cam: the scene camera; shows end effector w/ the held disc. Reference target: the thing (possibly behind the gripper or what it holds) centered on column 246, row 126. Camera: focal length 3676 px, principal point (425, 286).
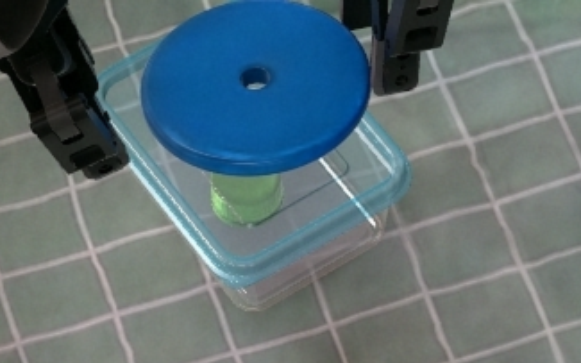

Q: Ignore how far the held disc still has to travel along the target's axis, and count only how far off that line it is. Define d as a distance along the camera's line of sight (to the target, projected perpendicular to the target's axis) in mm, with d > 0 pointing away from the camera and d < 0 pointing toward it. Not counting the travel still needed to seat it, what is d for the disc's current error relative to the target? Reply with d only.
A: 5.0
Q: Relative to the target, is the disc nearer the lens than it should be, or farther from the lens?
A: Farther
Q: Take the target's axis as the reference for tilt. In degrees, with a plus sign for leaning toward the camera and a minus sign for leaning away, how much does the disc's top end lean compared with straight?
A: -7.2°
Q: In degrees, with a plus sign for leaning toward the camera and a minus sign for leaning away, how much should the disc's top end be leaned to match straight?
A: +7.2°
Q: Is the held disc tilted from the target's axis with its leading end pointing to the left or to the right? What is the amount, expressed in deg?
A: 1.2° right
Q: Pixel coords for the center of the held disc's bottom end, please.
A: (256, 94)
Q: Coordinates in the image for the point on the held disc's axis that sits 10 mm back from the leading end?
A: (254, 79)
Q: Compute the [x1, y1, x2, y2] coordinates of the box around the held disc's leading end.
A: [144, 12, 370, 178]
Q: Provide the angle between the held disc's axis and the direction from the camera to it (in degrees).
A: 43.5
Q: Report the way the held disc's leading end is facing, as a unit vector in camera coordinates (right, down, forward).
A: [0.06, 0.64, 0.76]
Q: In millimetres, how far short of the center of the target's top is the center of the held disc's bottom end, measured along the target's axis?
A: 18.2 mm
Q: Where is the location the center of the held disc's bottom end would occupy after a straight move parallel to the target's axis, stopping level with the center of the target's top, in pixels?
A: (259, 116)
